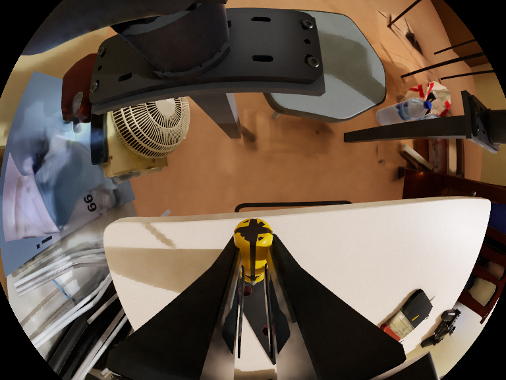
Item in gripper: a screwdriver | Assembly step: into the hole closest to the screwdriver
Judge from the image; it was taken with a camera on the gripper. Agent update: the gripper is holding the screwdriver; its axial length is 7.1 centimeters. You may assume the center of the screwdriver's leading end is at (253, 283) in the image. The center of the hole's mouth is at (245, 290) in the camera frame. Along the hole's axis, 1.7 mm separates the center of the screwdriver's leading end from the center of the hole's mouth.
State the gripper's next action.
Shift the screwdriver 6 mm to the left and 5 mm nearer to the camera. Then slide it straight in.

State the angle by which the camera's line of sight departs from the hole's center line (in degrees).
18°

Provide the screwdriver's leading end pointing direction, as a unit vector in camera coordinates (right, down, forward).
[0.00, 0.73, 0.68]

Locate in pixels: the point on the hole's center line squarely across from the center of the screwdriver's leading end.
(245, 290)

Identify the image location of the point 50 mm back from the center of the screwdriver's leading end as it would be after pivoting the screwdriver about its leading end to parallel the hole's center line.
(253, 250)

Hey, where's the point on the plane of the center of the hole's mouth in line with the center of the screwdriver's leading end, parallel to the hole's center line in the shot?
(253, 284)
